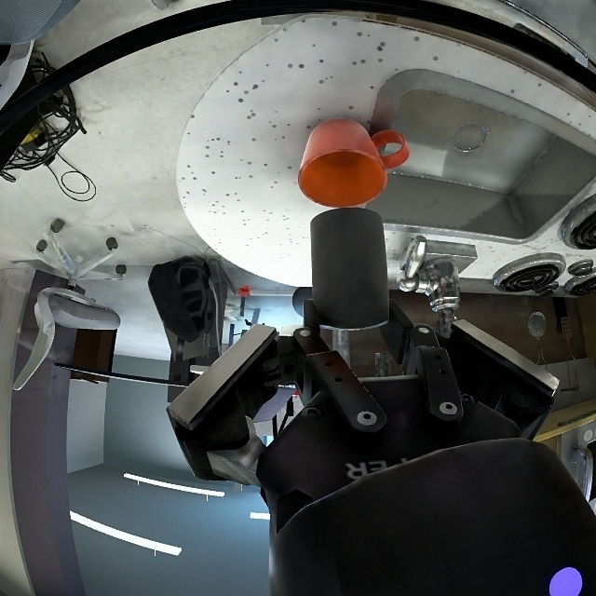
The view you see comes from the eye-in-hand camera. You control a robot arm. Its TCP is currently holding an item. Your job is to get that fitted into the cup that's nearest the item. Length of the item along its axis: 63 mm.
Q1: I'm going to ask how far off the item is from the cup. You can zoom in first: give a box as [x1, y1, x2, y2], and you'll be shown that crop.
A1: [210, 130, 460, 380]
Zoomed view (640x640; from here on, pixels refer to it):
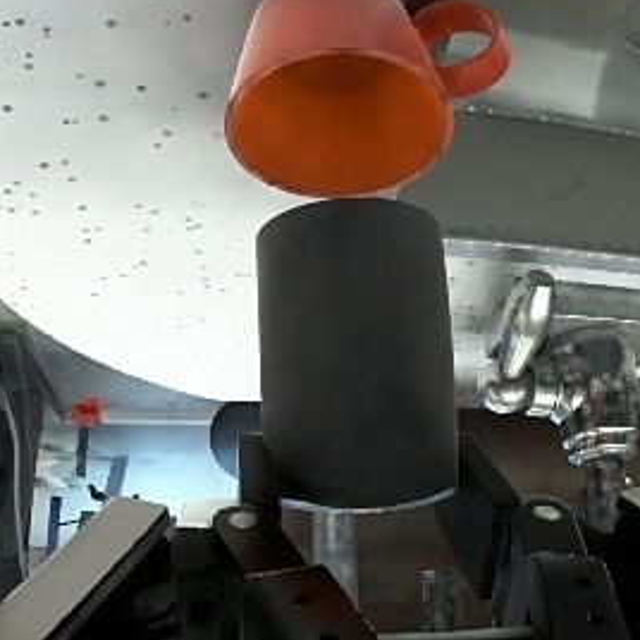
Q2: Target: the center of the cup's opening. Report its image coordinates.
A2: [339, 132]
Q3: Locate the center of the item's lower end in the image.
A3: [348, 236]
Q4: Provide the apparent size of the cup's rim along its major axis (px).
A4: 212
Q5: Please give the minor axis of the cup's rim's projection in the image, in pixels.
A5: 140
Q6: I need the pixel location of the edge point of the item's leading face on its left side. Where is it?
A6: [255, 242]
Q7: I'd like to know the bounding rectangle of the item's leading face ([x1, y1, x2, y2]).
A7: [255, 195, 441, 268]
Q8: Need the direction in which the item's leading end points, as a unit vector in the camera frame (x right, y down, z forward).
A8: [-0.02, -0.99, 0.15]
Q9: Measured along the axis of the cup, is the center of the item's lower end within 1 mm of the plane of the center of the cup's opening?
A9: no
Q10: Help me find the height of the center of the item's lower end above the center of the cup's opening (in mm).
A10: 31.9
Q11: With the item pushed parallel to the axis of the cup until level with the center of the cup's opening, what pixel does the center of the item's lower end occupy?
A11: [340, 134]
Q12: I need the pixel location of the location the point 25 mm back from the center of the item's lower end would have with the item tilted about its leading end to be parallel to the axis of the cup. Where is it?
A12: [354, 332]
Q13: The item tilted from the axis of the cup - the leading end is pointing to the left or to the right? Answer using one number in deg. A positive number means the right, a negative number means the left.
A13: -1
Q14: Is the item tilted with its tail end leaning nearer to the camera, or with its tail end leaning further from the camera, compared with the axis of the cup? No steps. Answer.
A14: further
